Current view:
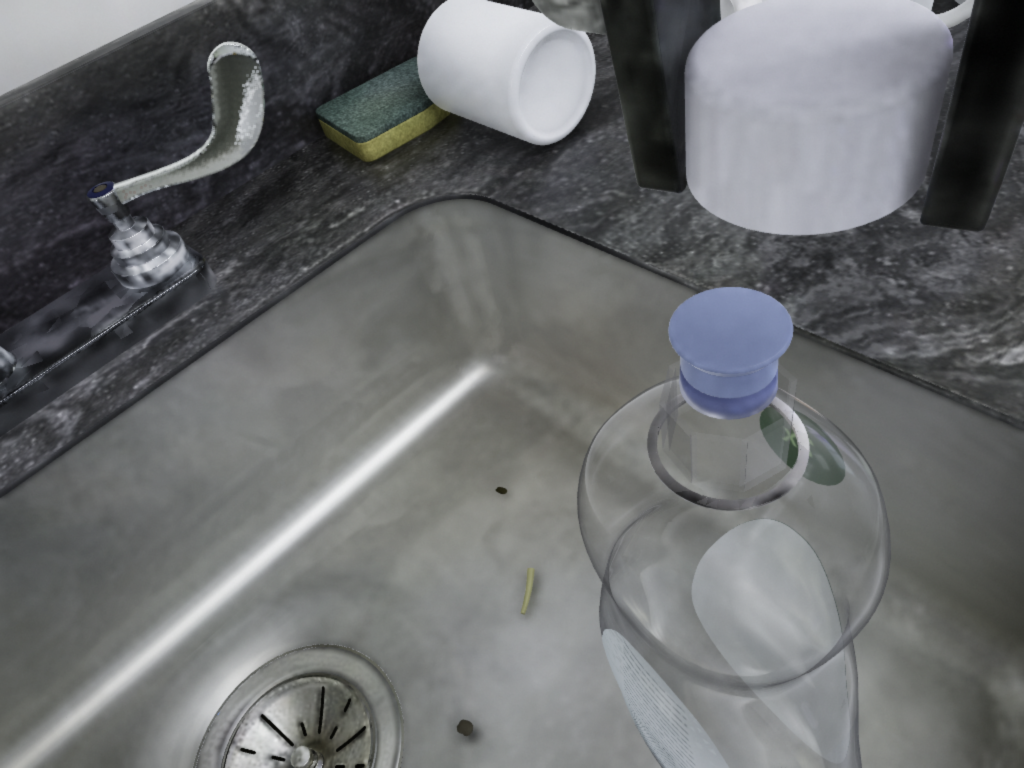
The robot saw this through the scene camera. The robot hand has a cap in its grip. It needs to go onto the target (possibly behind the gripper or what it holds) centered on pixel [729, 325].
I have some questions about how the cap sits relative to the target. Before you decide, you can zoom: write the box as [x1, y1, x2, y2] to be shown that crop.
[504, 0, 1024, 520]
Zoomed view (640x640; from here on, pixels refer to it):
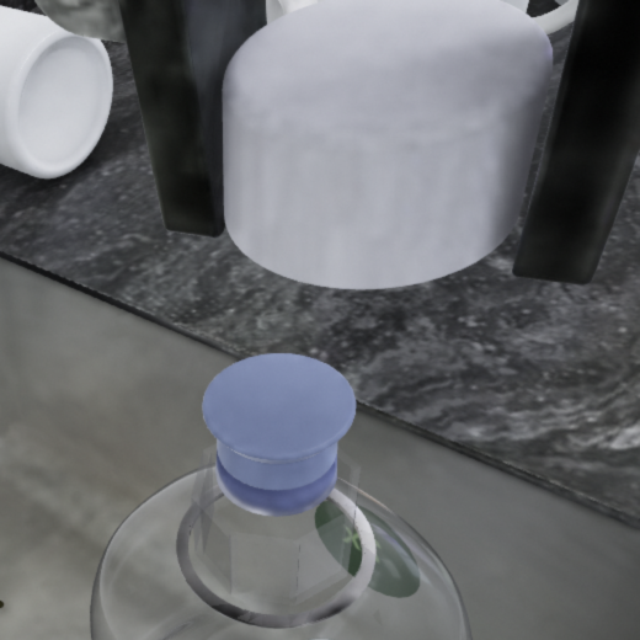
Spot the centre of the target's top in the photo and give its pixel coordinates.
(277, 400)
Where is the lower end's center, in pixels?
(365, 203)
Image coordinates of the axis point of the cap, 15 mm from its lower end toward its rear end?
(377, 78)
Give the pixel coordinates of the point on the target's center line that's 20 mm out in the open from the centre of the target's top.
(280, 284)
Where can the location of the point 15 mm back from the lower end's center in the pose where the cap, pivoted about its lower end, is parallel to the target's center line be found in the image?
(378, 76)
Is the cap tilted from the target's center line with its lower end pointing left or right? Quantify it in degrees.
Right, 0.3 degrees
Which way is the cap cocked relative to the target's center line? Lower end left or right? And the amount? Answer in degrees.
Right, 0.3 degrees
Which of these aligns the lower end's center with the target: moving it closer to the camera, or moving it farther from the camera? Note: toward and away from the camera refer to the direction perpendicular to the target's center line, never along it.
Closer
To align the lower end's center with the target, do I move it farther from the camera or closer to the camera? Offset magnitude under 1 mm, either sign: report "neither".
Closer
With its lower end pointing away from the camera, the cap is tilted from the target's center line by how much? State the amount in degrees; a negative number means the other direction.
1.2
